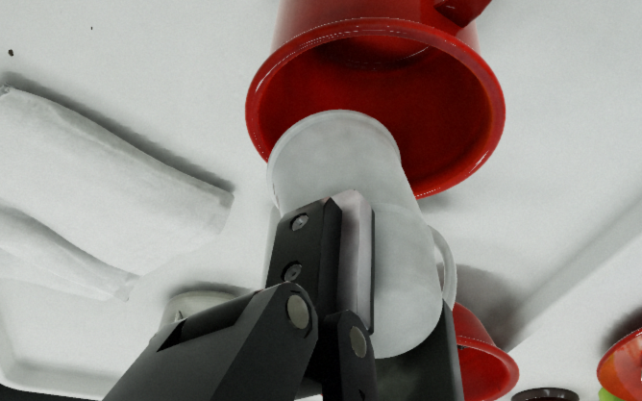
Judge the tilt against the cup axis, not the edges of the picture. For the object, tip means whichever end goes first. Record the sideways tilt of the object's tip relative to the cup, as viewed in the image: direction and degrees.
Left, 13°
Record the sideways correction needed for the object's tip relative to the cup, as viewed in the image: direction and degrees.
Right, 13°
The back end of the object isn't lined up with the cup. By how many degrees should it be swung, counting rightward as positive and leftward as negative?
-13°
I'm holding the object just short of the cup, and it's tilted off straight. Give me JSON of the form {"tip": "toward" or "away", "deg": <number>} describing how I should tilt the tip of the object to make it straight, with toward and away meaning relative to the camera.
{"tip": "toward", "deg": 19}
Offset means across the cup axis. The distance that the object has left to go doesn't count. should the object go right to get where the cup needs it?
yes
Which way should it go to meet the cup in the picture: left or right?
Right
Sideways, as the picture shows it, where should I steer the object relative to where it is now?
Further right
